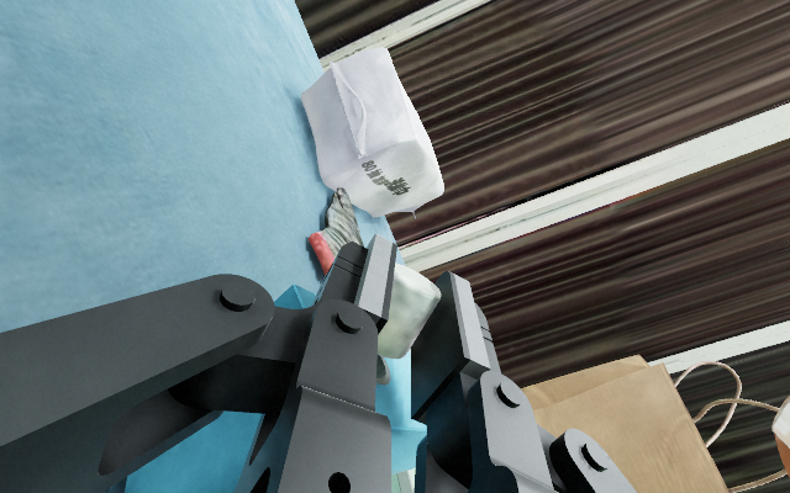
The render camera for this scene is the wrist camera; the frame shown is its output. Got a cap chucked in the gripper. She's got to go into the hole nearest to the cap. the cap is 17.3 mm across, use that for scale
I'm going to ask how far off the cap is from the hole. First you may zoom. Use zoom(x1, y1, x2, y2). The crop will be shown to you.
zoom(340, 230, 490, 380)
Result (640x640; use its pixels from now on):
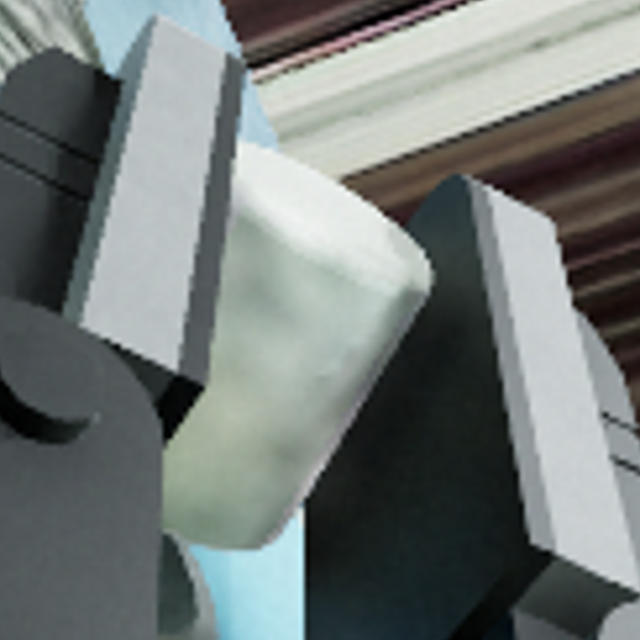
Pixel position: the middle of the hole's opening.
[106, 521]
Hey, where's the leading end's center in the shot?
[166, 473]
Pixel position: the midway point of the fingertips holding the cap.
[274, 273]
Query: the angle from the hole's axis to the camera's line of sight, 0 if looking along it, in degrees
69
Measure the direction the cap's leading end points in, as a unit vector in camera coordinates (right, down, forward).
[-0.48, 0.85, 0.19]
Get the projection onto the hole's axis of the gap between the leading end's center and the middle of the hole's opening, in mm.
5.5
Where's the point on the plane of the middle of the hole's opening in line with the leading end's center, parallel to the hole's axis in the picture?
[107, 525]
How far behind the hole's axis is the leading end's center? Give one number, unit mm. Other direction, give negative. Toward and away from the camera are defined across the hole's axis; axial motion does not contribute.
-0.5
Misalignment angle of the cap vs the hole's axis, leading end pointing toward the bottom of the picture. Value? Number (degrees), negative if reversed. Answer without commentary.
17
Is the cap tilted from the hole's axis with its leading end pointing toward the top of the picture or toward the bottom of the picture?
Down
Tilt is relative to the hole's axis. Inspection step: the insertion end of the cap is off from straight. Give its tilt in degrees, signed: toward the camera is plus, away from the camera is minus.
-7°
